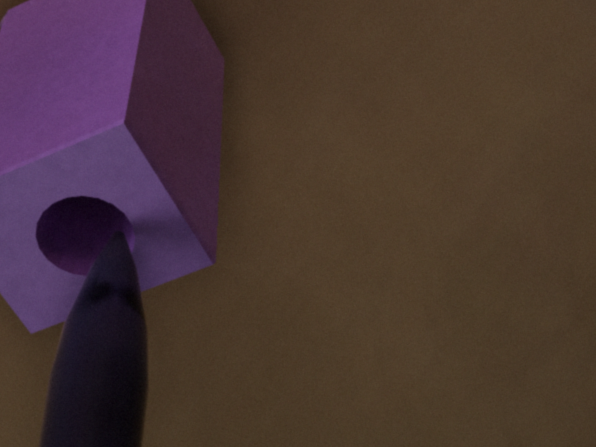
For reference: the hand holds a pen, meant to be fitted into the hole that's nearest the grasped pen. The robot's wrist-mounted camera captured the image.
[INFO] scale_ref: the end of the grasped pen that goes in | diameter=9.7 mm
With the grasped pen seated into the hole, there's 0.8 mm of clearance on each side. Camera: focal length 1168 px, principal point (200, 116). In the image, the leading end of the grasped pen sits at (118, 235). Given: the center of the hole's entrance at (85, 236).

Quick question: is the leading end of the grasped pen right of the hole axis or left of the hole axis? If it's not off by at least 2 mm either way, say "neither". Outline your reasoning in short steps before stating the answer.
Leading end at (118, 235), hole at (85, 236)
Gap along the axis ≈ 1.7 mm
Pushed straight in, it lands at (120, 226)
Its miss has a component of 32.6 px right
Scale that way ≈ 8.73 px/mm
Offset = 32.6 / 8.73 = 3.7 mm
Answer: right
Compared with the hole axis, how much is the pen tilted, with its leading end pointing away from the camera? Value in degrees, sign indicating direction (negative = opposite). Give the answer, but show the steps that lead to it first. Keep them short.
If it were straight, the pen would be seen about 38° from end-on
It's seen about 40° from end-on
Its back end leans 40 - 38 = 2° away from the camera, so its leading end points toward the camera
Answer: -2
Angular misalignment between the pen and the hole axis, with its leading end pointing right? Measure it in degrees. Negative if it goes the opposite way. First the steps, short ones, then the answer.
Leading end at (118, 235)
20 mm back along its center line: (101, 365)
If it were straight, that would be at (99, 358)
The difference has a component of 3.8 px right
At about 10.14 px/mm, that's 3.8 / 10.14 = 0.4 mm
Its back end leans asin(0.4 / 20) = 1° that way, so its leading end points left
Answer: -1
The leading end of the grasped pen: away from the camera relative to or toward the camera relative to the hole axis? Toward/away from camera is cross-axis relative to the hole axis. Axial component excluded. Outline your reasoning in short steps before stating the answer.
Leading end at (118, 235), hole at (85, 236)
Gap along the axis ≈ 1.7 mm
Pushed straight in, it lands at (120, 226)
Its miss has a component of 15.8 px toward the camera
Scale that way ≈ 6.96 px/mm
Offset = 15.8 / 6.96 = 2.3 mm
Answer: toward
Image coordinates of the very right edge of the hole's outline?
(134, 245)
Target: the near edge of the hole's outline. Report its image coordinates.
(92, 196)
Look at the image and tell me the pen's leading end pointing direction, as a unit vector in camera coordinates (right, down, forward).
[0.03, -0.56, 0.83]
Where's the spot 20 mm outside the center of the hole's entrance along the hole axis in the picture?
(61, 357)
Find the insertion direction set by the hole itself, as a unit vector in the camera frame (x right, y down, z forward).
[0.04, -0.52, 0.85]
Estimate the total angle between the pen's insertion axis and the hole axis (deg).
3 degrees
